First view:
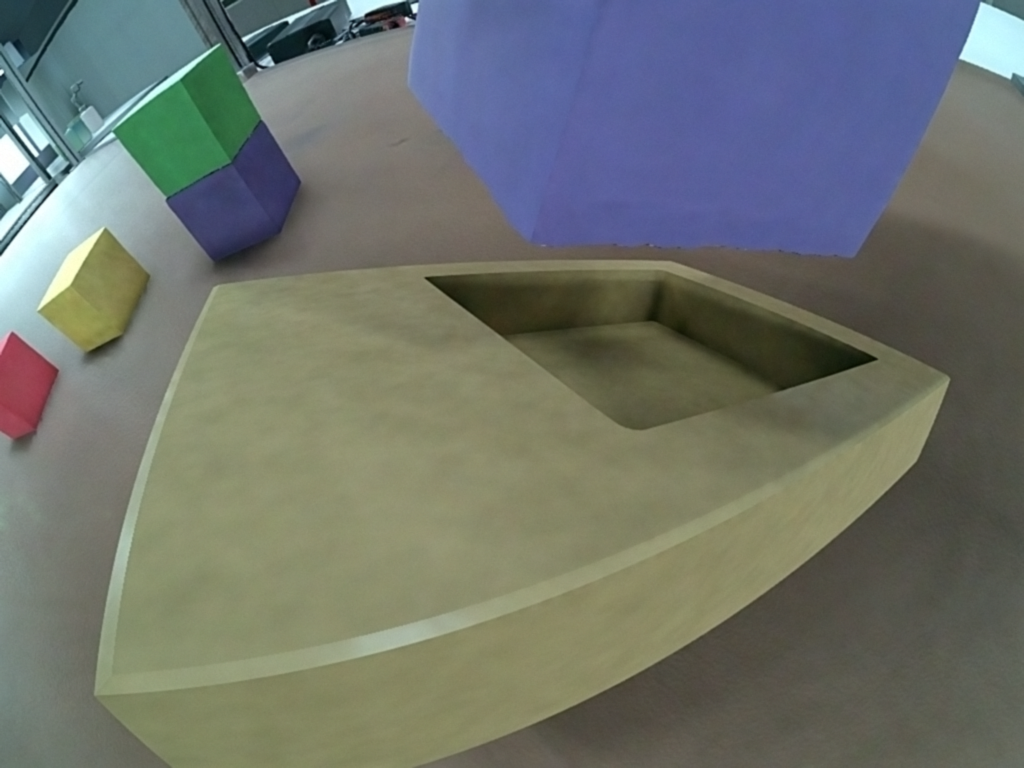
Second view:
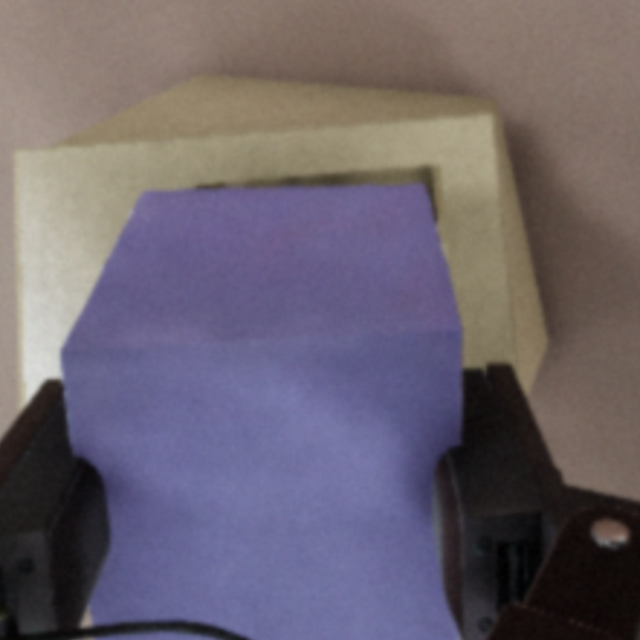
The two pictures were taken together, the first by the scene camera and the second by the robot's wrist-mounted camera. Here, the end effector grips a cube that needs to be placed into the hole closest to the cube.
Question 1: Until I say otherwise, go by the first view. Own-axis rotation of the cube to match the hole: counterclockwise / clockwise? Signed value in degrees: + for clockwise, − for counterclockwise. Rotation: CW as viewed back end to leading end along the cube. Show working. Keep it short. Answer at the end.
Across its leading end, its midline runs from [442, 138] to [747, 173]
Matched to the hole, that would run from [445, 142] to [742, 169]
So it's rolled about 3° clockwise
=> -3
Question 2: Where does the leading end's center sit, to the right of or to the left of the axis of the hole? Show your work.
Leading end at [627, 152], hole at [654, 310]
Gap along the axis ≈ 26.4 mm
Pushed straight in, it lands at [609, 308]
Its miss has a component of 45.0 px left
Scale that way ≈ 5.77 px/mm
Offset = 45.0 / 5.77 = 7.8 mm
=> left
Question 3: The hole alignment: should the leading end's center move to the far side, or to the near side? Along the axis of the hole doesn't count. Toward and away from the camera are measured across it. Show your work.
Leading end at [627, 152], hole at [654, 310]
Gap along the axis ≈ 26.4 mm
Pushed straight in, it lands at [609, 308]
Its miss has a component of 5.2 px to the near side
Scale that way ≈ 1.47 px/mm
Offset = 5.2 / 1.47 = 3.5 mm
=> far side
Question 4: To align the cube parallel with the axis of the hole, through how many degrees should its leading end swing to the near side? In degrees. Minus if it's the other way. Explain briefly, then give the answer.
If it were straight, the cube would be seen about 94° from end-on
It's seen about 74° from end-on
Its back end leans 94 - 74 = 20° to the near side, so its leading end points to the far side
=> +20
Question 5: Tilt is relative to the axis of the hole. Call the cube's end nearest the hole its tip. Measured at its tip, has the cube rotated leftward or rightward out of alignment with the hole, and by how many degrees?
Leftward, 13°
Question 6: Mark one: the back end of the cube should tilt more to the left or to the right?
left
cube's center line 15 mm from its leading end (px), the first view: [656, 65]
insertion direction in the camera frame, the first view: [-0.07, 0.90, 0.43]
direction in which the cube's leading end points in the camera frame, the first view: [-0.19, 0.67, 0.72]
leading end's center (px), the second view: [289, 306]
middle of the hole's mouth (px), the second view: [324, 300]
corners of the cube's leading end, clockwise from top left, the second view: [140, 188], [426, 181], [423, 414], [159, 425]
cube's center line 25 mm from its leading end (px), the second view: [283, 375]
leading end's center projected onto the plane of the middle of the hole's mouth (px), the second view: [291, 291]
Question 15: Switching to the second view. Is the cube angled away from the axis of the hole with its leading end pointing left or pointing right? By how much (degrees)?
right, 1 degree
